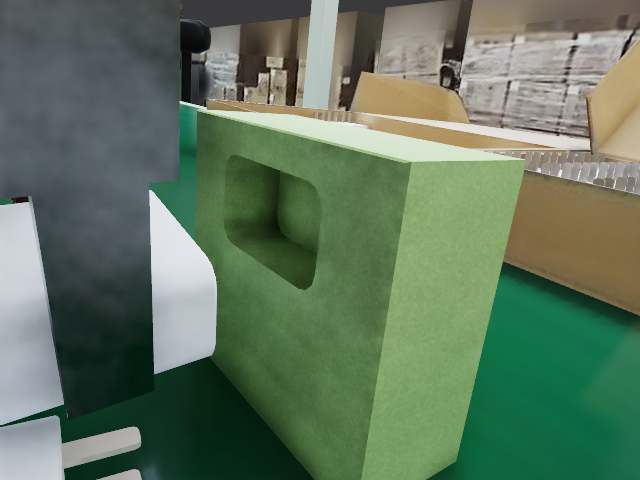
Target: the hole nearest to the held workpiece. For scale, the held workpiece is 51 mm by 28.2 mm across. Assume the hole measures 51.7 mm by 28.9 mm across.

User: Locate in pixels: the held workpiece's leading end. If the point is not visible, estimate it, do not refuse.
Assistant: (178, 265)

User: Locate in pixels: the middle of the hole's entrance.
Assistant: (264, 216)

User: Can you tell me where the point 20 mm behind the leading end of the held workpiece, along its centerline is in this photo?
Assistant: (97, 282)

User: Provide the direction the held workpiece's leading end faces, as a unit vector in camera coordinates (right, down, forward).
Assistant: [0.82, -0.18, 0.55]

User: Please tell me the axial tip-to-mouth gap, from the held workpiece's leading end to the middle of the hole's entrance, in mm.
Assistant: 24.4

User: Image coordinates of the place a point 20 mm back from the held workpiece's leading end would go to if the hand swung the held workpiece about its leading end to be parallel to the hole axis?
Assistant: (97, 277)

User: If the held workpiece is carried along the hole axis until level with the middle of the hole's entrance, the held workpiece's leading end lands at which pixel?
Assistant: (258, 253)

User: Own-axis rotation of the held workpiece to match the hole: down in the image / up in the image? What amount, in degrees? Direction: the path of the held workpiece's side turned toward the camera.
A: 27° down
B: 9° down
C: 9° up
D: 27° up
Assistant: C

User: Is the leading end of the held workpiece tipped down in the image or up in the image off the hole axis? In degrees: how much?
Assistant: 4° up

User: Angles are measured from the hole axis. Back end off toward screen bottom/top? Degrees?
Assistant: Toward screen bottom, 4°

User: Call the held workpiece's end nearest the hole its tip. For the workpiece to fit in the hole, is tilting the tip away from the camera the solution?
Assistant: Yes

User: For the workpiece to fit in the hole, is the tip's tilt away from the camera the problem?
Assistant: No

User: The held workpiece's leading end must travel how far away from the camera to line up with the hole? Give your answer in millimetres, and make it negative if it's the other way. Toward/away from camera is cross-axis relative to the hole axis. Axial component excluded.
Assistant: -6.0

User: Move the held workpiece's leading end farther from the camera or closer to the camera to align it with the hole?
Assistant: Closer
